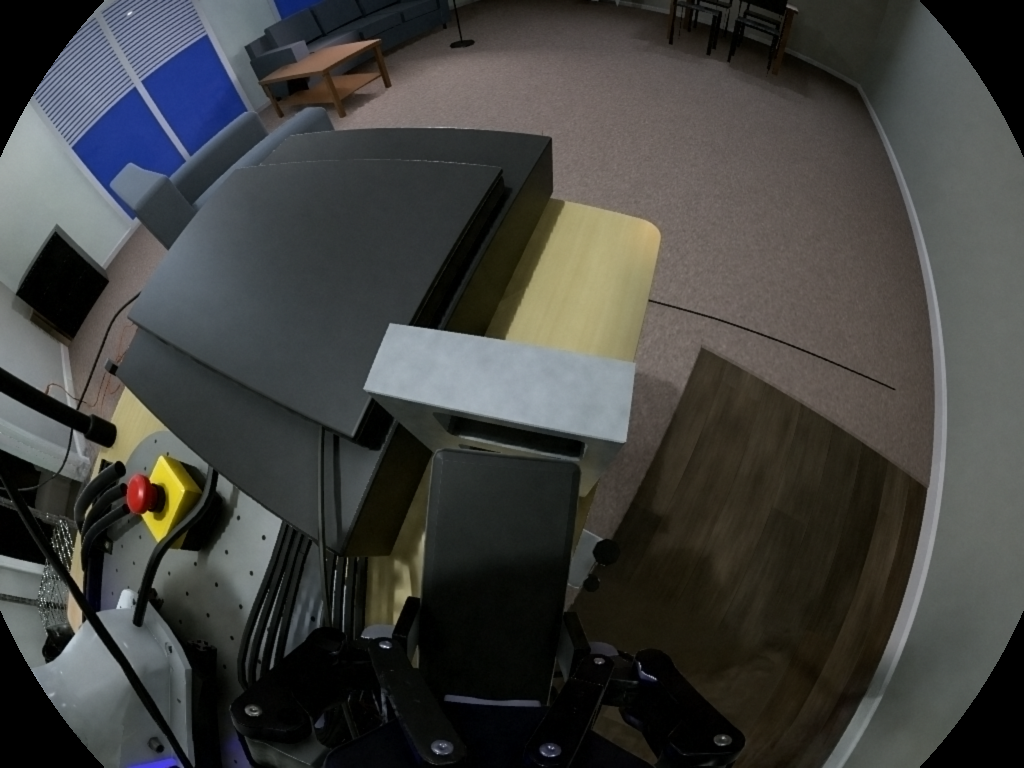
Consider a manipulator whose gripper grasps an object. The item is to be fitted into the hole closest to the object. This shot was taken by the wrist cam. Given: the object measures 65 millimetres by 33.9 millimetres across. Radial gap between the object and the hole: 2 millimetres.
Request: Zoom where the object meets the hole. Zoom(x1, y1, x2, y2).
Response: zoom(250, 268, 750, 768)
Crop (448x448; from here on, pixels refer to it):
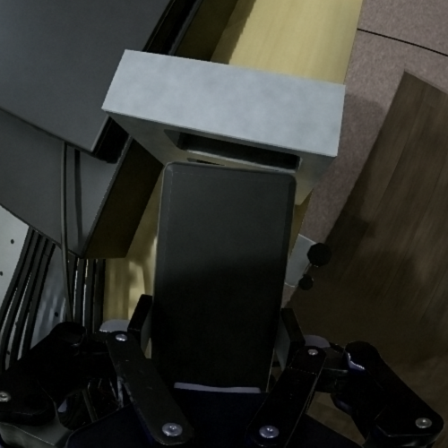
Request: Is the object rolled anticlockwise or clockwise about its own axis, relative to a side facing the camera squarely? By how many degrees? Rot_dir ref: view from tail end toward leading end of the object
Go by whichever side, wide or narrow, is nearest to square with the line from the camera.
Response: Clockwise, 3°
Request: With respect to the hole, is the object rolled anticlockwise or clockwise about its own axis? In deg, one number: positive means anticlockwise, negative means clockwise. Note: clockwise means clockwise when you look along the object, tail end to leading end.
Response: -11
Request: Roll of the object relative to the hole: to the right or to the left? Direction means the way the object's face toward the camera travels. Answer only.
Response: Right
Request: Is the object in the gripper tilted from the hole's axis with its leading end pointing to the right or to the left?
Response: Left
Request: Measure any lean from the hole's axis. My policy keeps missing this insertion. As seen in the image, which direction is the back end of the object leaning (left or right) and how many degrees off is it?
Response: Right, 8 degrees
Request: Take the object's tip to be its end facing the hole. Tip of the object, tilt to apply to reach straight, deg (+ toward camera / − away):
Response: -13°
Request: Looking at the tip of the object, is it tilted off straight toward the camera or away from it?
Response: Toward
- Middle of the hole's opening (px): (233, 153)
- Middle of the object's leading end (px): (230, 166)
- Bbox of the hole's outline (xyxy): [160, 127, 303, 174]
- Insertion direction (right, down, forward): [0.23, -0.90, 0.38]
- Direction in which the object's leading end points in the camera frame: [0.10, -0.98, 0.16]
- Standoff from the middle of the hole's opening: 7 mm
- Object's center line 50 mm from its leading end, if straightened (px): (206, 262)
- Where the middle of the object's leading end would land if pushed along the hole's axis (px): (233, 154)
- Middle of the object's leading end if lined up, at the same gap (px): (230, 165)
